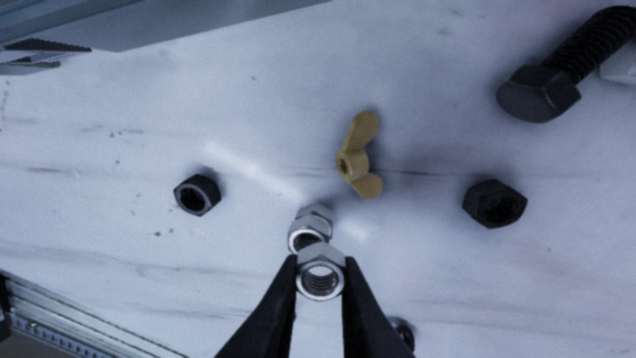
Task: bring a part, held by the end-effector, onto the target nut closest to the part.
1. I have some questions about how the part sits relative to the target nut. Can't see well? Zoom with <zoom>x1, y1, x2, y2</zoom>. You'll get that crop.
<zoom>240, 200, 370, 330</zoom>
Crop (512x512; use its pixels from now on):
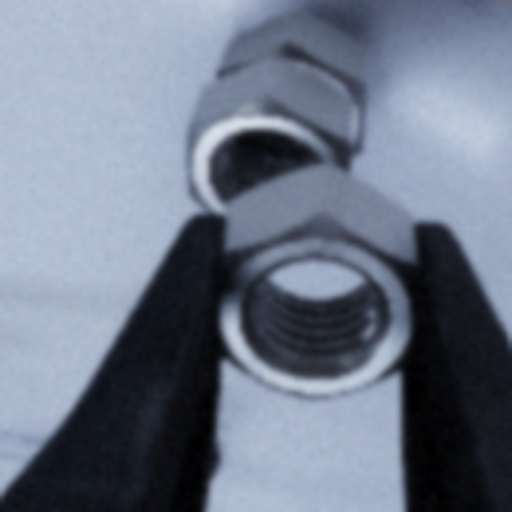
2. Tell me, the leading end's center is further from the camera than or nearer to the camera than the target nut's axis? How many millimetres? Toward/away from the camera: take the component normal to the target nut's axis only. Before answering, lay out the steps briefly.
Leading end at x=317, y=247, target nut at x=265, y=177
Gap along the axis ≈ 12.3 mm
Pushed straight on, it lands at x=326, y=180
Its miss has a component of 8.9 px nearer to the camera
Scale that way ≈ 5.44 px/mm
Offset = 8.9 / 5.44 = 1.6 mm
Final answer: 1.6 mm nearer
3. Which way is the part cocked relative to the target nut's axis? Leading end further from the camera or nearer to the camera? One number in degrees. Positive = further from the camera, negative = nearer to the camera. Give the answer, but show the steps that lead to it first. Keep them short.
If it were straight, the part would be seen about 46° from end-on
It's seen about 39° from end-on
Its rear end leans 46 - 39 = 7° nearer to the camera, so its leading end points further from the camera
Final answer: 7
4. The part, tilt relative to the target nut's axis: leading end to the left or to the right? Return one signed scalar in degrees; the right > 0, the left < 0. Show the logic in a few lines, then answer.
Leading end at x=317, y=247
10 mm back along its center line: x=316, y=305
If it were straight, that would be at x=308, y=313
The difference has a component of 6.1 px to the right
At about 8.67 px/mm, that's 6.1 / 8.67 = 0.7 mm
Its rear end leans asin(0.7 / 10) = 4° that way, so its leading end points to the left
Final answer: -4
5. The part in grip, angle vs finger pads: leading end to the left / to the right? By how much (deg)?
0°
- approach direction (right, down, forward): [0.12, -0.40, 0.91]
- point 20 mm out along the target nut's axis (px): x=237, y=291
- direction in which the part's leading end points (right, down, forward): [0.03, -0.29, 0.96]
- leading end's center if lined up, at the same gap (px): x=249, y=242
